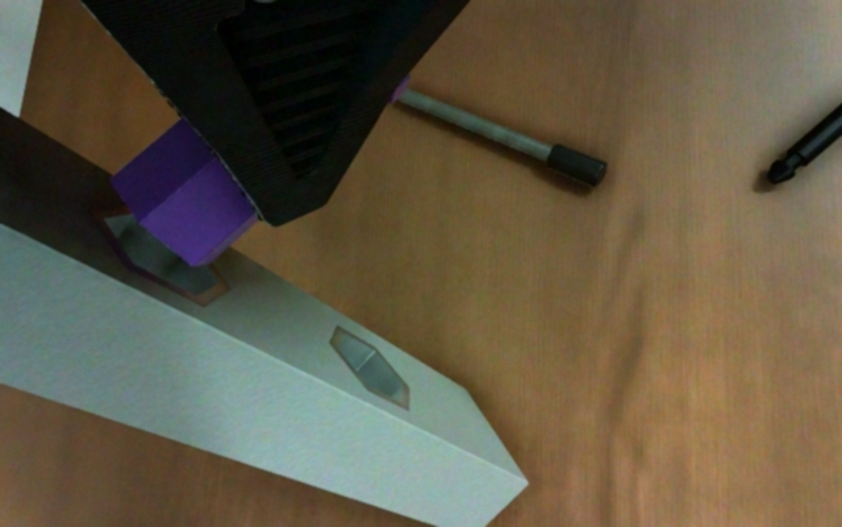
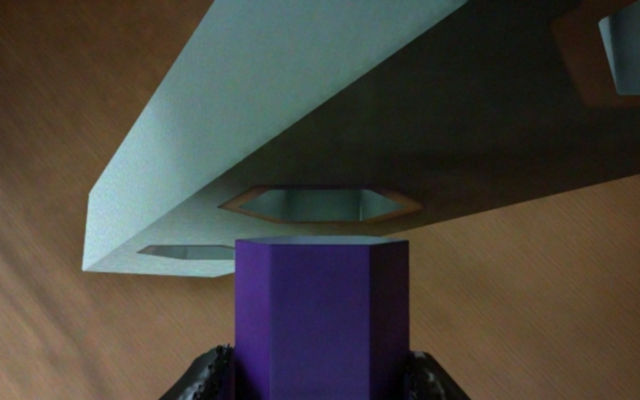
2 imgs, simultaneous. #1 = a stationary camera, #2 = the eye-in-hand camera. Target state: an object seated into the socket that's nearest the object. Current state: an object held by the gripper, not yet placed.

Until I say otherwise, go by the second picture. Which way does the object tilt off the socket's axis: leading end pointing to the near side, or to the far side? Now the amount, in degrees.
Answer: 12 degrees to the near side
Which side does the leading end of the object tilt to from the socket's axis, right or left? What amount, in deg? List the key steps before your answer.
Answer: Leading end at (321, 239)
20 mm back along its center line: (321, 361)
If it were straight, that would be at (321, 366)
The difference has a component of 0.4 px right
At about 6.25 px/mm, that's 0.4 / 6.25 = 0.1 mm
Its tail end leans asin(0.1 / 20) = 0° that way
Final answer: 0 degrees
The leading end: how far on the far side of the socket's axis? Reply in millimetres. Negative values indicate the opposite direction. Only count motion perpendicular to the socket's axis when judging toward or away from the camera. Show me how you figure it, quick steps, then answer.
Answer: The second picture: leading end at (321, 239), socket at (321, 207)
The first picture: leading end at (161, 225), socket at (165, 252)
Let g be the gap along the axis, d the offset away from the second picture's camera, and s the offset to the right in the second picture
s ≈ 0.0 mm
In the second picture it looks 5.3 mm out along the axis: 0.98 g + 0.21 d = 5.3
In the first picture it looks -4.4 mm across the axis (right is positive): 0.7 d - 0.71 s = -4.4
Solving: g = 6.8 mm, d = -6.3 mm
Final answer: -6.3
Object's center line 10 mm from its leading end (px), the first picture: (195, 195)
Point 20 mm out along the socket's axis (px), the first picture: (218, 190)
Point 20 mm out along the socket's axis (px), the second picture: (321, 322)
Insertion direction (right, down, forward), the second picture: [0.00, -0.98, 0.22]
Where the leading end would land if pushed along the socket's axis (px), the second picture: (321, 199)
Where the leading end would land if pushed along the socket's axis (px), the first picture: (143, 246)
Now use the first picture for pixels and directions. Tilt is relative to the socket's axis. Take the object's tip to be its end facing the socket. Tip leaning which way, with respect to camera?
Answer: Toward the camera.
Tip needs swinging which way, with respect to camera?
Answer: Away from the camera.
